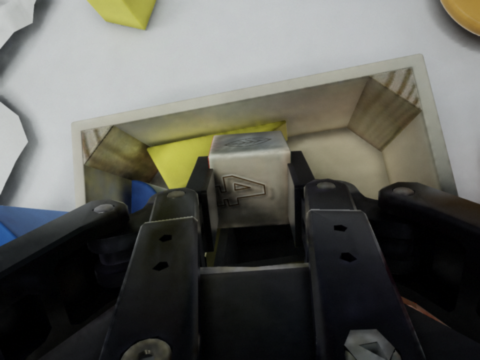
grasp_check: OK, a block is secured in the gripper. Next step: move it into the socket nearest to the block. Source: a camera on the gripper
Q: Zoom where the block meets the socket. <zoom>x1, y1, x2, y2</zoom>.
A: <zoom>170, 110, 370, 310</zoom>
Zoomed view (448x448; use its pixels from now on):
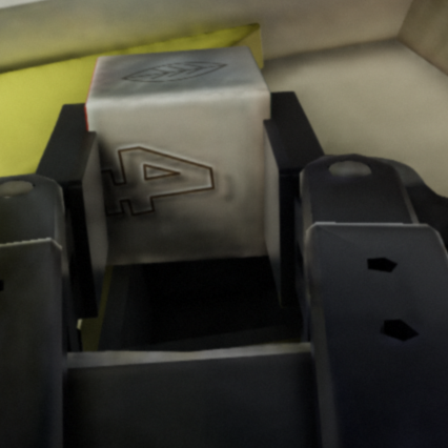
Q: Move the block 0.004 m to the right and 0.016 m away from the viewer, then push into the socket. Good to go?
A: Not yet. That move goes the wrong way. Swing the block's back end 9° to the left, pivoting on its leading end. Roll it 4° clockwise, as seen from its back end. Move the block 0.004 m to the right and 0.016 m toward the viewer. Then push it straight in.
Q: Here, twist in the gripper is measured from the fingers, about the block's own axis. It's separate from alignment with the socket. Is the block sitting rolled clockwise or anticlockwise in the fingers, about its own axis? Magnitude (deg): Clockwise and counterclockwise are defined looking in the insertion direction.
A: anticlockwise, 1°
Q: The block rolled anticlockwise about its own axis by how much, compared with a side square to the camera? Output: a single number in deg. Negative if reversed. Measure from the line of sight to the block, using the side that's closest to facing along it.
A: 1
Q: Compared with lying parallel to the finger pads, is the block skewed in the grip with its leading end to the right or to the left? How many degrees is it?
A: 0°
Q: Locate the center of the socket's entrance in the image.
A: [220, 274]
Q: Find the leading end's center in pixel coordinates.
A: [183, 223]
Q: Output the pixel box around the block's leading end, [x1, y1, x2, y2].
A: [101, 186, 273, 268]
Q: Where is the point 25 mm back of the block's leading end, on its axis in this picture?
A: [175, 96]
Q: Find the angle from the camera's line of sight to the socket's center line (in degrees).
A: 58°
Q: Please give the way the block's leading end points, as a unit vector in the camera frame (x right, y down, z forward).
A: [0.07, 0.93, 0.37]
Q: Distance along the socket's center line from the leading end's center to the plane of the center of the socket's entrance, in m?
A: 0.002 m
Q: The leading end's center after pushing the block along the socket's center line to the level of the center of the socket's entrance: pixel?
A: [186, 234]
